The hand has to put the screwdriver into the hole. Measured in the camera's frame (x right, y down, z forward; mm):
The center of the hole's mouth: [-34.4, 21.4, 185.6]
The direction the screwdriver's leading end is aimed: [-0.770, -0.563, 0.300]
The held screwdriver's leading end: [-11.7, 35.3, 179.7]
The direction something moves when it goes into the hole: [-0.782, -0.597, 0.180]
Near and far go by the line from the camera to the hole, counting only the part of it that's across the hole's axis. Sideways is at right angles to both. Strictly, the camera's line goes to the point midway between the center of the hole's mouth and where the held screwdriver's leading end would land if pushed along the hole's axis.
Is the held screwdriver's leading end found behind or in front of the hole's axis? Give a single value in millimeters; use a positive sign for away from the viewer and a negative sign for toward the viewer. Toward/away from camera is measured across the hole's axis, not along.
-1.6
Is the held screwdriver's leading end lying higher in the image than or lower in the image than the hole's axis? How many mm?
Higher, 2.4 mm
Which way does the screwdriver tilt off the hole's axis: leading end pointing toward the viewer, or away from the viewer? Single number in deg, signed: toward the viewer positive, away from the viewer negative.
-7
